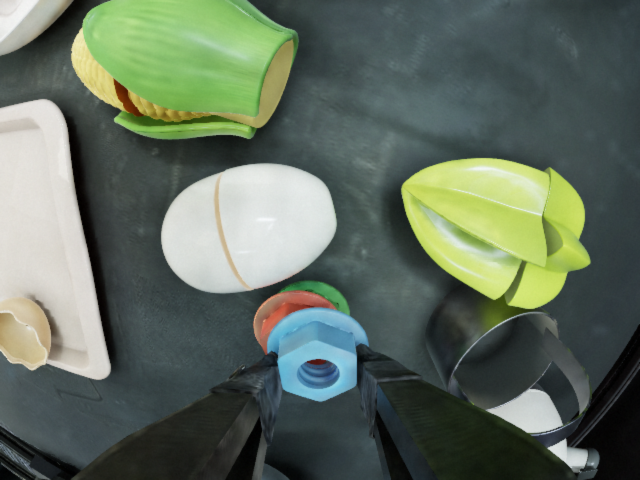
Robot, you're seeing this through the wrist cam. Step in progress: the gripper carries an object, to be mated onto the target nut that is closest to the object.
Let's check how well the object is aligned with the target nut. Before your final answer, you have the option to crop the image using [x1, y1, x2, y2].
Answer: [220, 250, 420, 450]
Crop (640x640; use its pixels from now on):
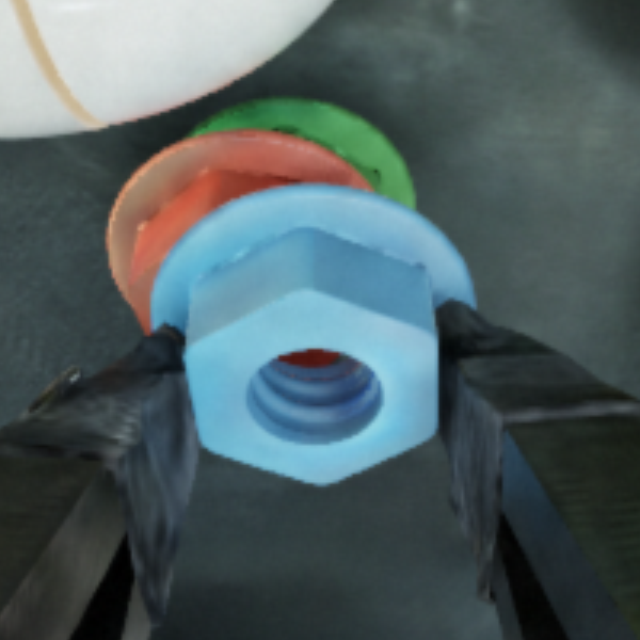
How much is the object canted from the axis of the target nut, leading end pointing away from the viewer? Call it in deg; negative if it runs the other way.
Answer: 1
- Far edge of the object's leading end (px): (308, 425)
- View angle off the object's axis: 39 degrees
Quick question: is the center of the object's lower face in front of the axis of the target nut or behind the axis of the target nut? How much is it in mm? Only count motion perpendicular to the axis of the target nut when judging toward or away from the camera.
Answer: 2.9 mm in front
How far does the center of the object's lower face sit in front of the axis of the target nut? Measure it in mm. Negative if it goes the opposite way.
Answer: 2.9
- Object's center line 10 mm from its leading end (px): (314, 377)
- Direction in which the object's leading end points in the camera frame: [-0.02, -0.33, 0.94]
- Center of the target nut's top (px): (246, 318)
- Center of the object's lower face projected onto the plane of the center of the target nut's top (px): (312, 299)
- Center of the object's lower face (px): (313, 314)
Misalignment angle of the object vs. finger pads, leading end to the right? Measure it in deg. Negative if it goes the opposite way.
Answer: -1
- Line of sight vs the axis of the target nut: 40 degrees
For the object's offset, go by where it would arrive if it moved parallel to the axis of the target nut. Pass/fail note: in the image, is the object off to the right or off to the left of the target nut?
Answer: Off to the right
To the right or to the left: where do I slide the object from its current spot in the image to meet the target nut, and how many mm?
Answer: To the left, 7.1 mm
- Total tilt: 1 degree
